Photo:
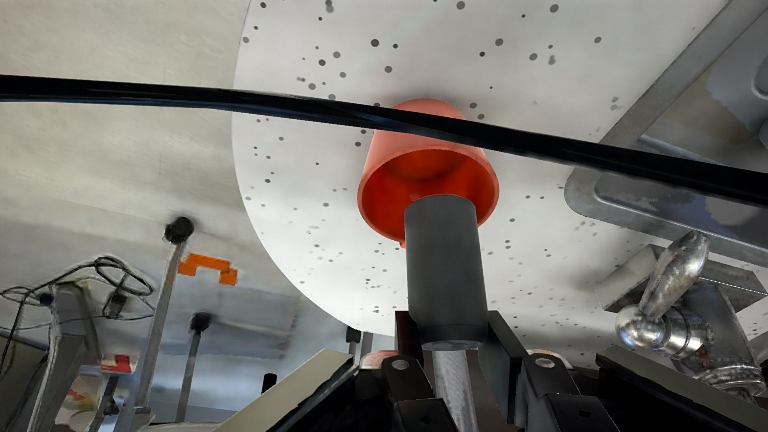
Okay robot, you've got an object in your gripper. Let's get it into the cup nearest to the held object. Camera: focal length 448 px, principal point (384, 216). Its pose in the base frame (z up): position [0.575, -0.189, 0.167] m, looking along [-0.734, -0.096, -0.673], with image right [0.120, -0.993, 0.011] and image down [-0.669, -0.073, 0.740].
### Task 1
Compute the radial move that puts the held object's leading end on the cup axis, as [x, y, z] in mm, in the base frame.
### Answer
[-1.8, 3.8, 0.0]
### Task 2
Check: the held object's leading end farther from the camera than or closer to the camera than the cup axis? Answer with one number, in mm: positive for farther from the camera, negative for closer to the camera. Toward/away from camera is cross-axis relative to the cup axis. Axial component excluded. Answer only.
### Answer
-0.6
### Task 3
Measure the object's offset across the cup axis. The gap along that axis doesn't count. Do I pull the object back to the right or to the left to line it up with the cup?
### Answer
left
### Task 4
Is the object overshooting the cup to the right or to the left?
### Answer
right
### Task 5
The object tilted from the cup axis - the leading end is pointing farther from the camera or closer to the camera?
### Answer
closer
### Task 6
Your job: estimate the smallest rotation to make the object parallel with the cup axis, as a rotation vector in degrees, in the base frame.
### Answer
[-3, 16, 0]
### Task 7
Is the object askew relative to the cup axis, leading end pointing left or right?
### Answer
right
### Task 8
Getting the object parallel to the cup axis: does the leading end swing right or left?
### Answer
left
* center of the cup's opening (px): (427, 201)
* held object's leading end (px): (439, 207)
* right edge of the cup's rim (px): (495, 193)
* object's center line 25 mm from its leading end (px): (444, 267)
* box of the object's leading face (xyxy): [404, 191, 473, 222]
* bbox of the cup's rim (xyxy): [361, 150, 494, 242]
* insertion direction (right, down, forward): [-0.01, -0.74, 0.67]
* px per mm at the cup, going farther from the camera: 1.7
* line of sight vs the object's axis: 64°
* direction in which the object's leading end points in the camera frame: [-0.02, -0.90, 0.43]
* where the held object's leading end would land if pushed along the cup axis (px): (437, 199)
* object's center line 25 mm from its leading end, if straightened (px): (445, 258)
